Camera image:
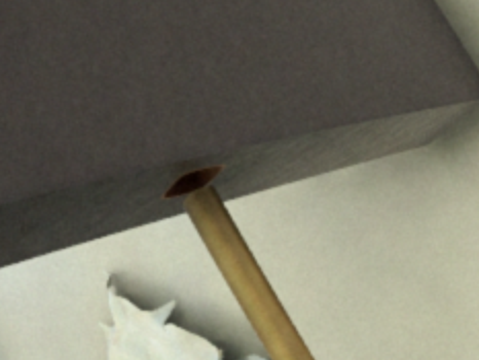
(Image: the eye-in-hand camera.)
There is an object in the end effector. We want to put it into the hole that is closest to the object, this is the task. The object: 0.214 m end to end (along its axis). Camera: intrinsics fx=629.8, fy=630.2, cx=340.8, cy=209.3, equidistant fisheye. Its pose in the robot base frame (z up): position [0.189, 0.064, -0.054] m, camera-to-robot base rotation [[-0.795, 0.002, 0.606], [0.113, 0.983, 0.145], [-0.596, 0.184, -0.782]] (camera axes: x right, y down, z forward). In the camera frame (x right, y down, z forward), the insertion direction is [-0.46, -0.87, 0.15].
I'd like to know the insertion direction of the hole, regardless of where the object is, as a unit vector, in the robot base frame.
[0.46, -0.89, 0.00]

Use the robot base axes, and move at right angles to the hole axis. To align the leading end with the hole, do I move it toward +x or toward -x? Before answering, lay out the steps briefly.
Move to the right ≈ 0.2 mm, along [-0.58, -0.30, -0.75]
Move further from the camera ≈ -3.8 mm, along [0.67, 0.34, -0.66]
x: 0.2 × -0.58 + -3.8 × 0.67 = -2.7 mm
=> -x

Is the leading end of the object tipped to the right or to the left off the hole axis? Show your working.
Leading end at (197, 194)
10 mm back along its center line: (232, 256)
If it were straight, that would be at (228, 258)
The difference has a component of 4.6 px to the right
At about 7.33 px/mm, that's 4.6 / 7.33 = 0.6 mm
Its rear end leans asin(0.6 / 10) = 3° that way, so its leading end points to the left
=> left

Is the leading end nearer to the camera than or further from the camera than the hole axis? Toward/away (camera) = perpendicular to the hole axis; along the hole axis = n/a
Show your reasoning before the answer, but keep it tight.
Leading end at (197, 194), hole at (192, 182)
Gap along the axis ≈ 0.7 mm
Pushed straight in, it lands at (195, 189)
Its miss has a component of 7.9 px further from the camera
Scale that way ≈ 2.07 px/mm
Offset = 7.9 / 2.07 = 3.8 mm
=> further

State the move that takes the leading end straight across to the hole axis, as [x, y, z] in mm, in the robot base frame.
[-2.7, -1.4, 2.4]

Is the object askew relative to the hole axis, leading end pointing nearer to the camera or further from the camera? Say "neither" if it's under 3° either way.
neither

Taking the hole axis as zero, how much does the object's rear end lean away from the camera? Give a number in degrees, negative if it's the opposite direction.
-1

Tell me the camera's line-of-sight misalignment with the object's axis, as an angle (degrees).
74°

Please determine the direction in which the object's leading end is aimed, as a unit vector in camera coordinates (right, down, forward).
[-0.52, -0.84, 0.15]

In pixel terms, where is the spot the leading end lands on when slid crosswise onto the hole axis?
(195, 186)
